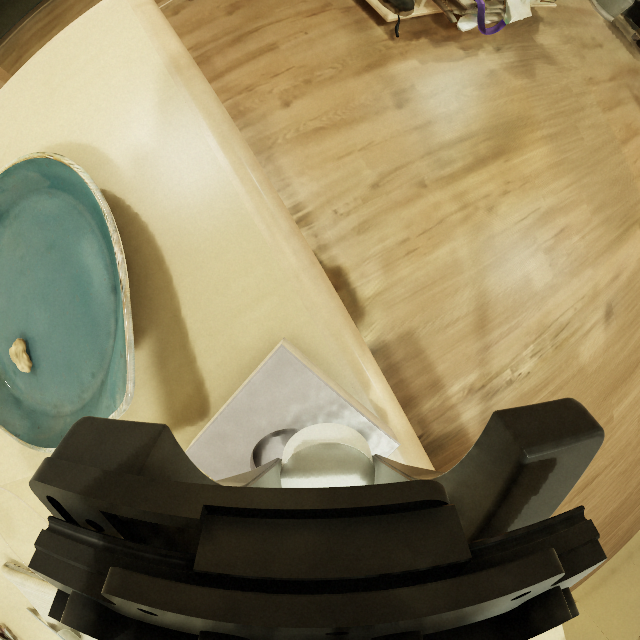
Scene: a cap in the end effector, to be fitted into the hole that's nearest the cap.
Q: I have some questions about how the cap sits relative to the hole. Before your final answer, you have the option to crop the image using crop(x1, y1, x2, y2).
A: crop(220, 320, 450, 550)
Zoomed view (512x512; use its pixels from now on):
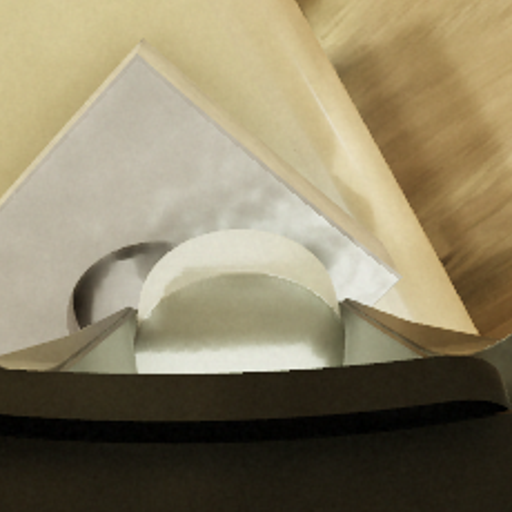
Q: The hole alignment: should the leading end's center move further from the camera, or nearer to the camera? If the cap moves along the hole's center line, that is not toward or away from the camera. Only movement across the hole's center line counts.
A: Further
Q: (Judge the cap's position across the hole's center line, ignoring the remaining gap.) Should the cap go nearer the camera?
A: No
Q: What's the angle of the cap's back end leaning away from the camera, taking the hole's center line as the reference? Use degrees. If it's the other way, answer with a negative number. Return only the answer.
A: 5
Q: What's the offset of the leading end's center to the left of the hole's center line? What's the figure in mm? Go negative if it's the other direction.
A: -17.3
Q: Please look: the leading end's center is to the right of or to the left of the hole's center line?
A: Right
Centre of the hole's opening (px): (163, 327)
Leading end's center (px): (238, 312)
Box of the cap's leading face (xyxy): [139, 228, 335, 383]
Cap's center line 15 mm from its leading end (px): (240, 353)
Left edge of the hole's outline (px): (66, 325)
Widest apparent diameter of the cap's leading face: 197 px
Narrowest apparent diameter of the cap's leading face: 154 px
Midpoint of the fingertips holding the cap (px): (235, 320)
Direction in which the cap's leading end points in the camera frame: [-0.01, -0.20, 0.98]
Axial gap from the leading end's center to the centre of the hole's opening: 8.3 mm
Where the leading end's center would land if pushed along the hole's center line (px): (236, 294)
